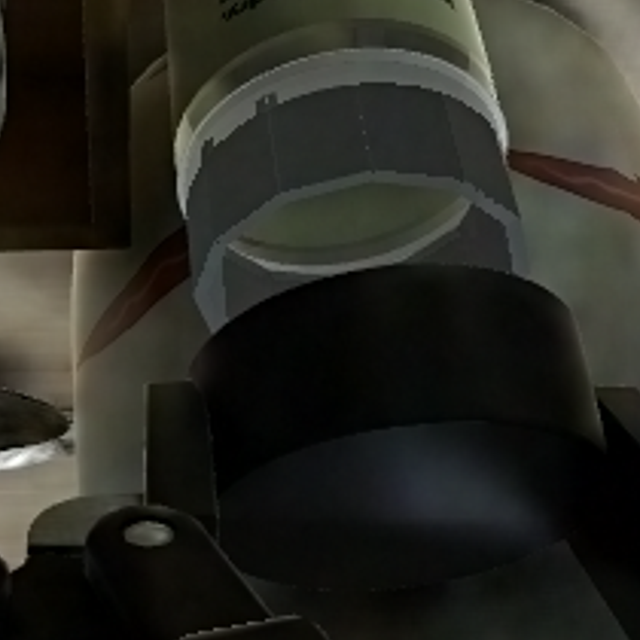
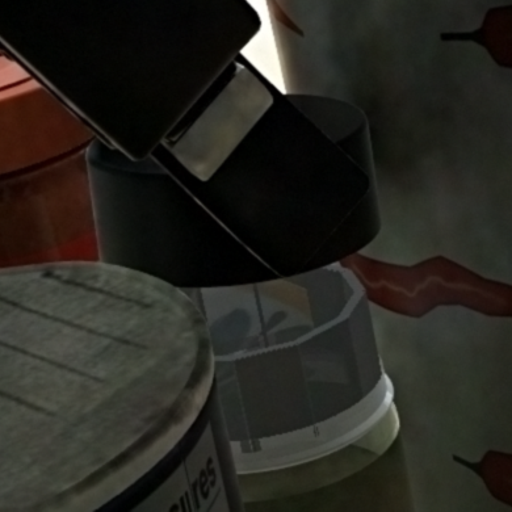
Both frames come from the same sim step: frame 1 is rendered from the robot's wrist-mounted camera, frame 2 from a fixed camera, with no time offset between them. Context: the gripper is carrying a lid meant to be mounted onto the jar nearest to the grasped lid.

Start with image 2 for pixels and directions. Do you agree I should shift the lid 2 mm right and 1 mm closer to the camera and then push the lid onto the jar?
Not yet. That move goes the wrong way. Swing the lid's back end 4° left, pivoting on its leading end. Shift the lid 2 mm left and 1 mm closer to the camera. Then guide it straight on.

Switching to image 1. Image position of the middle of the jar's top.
(361, 286)

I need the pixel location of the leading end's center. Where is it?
(378, 373)

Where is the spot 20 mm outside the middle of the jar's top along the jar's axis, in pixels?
(384, 414)

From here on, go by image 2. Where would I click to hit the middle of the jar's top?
(242, 306)

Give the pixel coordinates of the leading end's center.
(239, 238)

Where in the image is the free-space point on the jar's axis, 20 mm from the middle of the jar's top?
(219, 202)

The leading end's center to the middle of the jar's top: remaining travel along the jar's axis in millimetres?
12 mm

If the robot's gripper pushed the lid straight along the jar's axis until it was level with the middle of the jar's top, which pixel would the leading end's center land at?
(253, 300)

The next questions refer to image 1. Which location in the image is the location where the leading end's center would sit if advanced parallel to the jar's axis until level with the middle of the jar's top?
(364, 297)
